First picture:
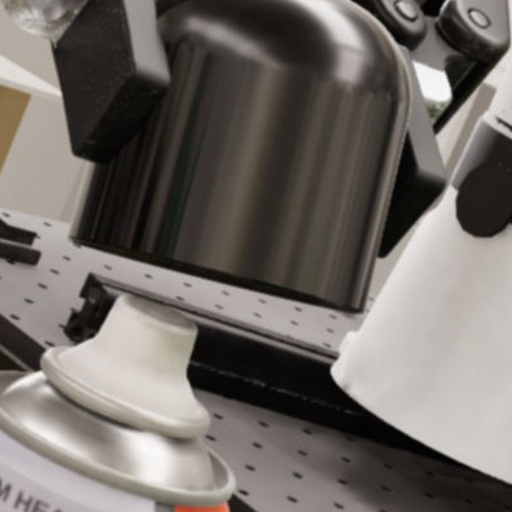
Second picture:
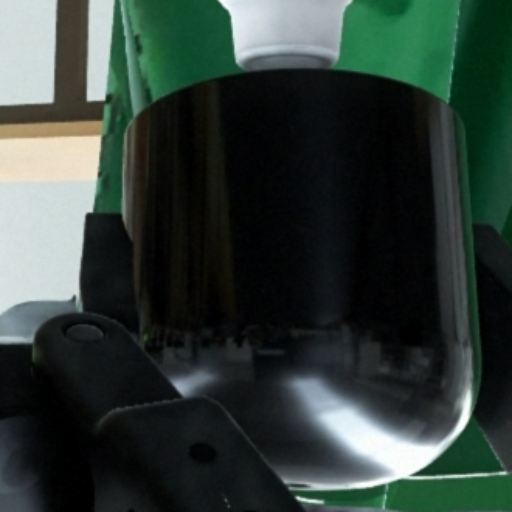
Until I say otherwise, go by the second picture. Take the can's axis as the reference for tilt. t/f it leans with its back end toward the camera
true

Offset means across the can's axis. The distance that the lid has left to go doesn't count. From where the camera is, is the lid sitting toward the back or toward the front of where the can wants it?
back

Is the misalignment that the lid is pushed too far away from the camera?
Yes

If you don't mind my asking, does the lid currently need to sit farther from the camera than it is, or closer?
closer
